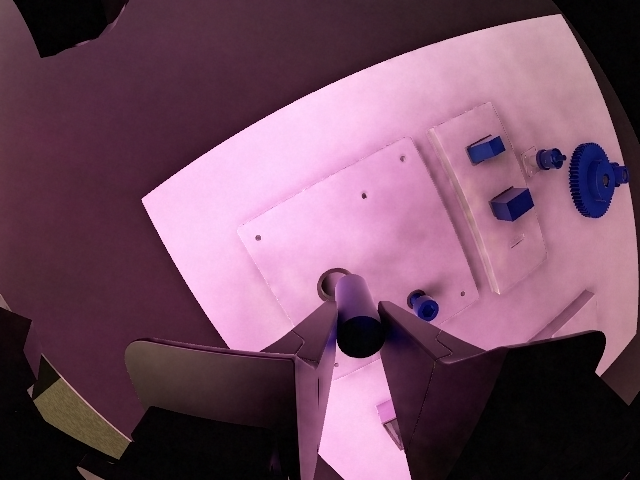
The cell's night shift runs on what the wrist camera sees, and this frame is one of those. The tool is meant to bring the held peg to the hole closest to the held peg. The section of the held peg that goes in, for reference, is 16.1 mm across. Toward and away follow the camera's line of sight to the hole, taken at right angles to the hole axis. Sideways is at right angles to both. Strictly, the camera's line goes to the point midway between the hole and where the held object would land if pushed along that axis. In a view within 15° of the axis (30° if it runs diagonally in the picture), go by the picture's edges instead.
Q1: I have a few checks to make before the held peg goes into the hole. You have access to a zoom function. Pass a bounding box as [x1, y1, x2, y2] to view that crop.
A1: [290, 230, 420, 360]
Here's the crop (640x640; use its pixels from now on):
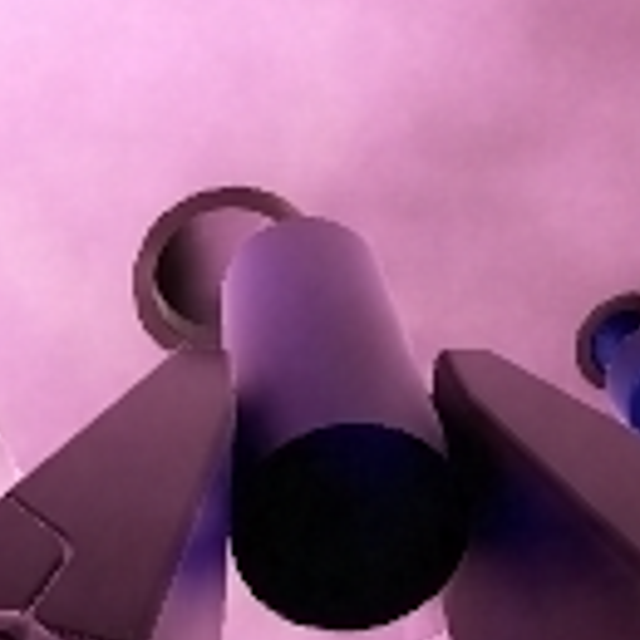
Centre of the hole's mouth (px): [229, 281]
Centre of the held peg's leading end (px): [304, 293]
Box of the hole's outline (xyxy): [154, 209, 303, 351]
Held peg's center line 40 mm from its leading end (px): [341, 473]
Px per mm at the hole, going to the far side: 8.4
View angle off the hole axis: 19°
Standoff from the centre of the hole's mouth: 21.2 mm
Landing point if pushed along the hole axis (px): [277, 234]
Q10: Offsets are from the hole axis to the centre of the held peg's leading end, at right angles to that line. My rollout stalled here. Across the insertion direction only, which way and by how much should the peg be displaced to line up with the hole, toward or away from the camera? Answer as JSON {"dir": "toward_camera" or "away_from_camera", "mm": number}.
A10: {"dir": "away_from_camera", "mm": 3.2}
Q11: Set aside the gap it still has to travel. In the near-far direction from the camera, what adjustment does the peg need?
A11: Move it farther from the camera.
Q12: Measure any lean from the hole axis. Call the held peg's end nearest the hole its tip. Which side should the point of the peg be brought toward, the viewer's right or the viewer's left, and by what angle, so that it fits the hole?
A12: The viewer's left, 4°
